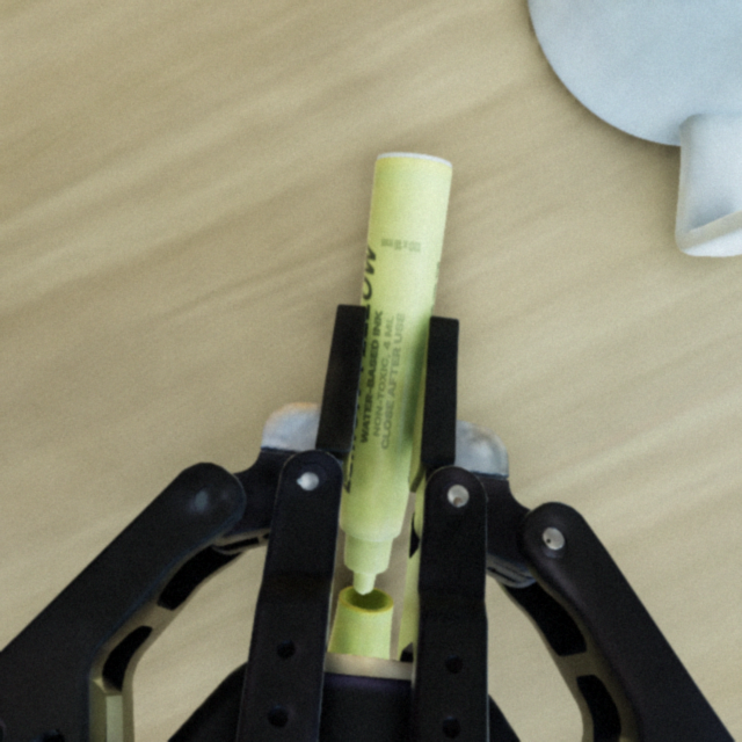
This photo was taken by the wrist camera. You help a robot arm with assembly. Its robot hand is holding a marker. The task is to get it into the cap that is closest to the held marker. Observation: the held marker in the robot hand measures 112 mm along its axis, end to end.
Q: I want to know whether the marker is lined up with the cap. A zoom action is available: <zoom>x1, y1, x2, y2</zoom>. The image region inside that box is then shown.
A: <zoom>200, 440, 450, 690</zoom>
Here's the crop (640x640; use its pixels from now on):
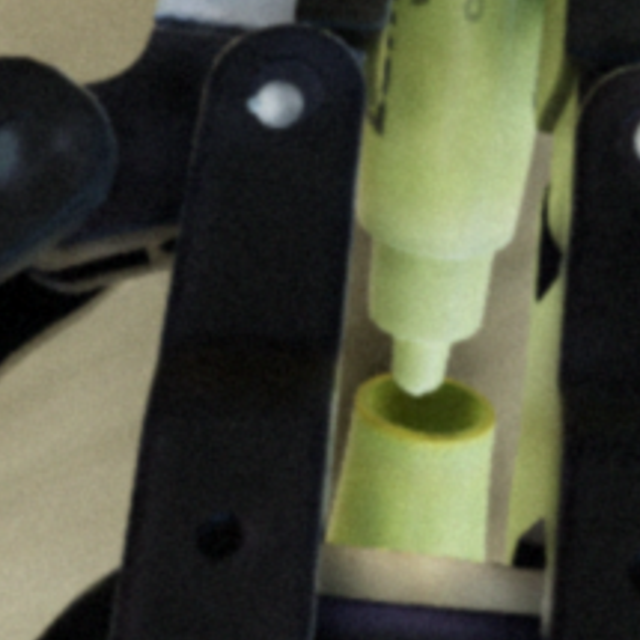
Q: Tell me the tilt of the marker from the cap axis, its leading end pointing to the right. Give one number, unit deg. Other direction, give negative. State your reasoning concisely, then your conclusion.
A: Leading end at [415, 395]
30 mm back along its center line: [447, 122]
If it were straight, that would be at [454, 116]
The difference has a component of 5.8 px to the left
At about 9.84 px/mm, that's 5.8 / 9.84 = 0.6 mm
Its rear end leans asin(0.6 / 30) = 1° that way, so its leading end points to the right
So: 1
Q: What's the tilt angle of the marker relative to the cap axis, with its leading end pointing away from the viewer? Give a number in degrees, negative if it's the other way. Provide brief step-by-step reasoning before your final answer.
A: If it were straight, the marker would be seen about 64° from end-on
It's seen about 60° from end-on
Its rear end leans 64 - 60 = 4° toward the viewer, so its leading end points away from the viewer
So: 4
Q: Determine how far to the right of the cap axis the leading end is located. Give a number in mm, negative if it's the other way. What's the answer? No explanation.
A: -1.3
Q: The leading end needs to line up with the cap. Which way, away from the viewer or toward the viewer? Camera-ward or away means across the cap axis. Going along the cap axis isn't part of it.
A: away
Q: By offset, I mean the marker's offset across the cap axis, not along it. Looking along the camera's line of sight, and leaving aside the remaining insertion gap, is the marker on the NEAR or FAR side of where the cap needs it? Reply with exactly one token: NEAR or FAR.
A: NEAR
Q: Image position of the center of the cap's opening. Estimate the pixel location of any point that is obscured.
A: [425, 404]
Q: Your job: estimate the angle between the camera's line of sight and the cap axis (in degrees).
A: 64 deg
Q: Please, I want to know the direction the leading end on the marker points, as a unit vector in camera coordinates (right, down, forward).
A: [-0.11, 0.98, 0.16]
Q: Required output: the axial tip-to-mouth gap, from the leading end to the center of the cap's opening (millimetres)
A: 5.4 mm
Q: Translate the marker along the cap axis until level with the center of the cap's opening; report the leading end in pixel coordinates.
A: [408, 444]
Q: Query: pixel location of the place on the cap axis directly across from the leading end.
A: [432, 358]
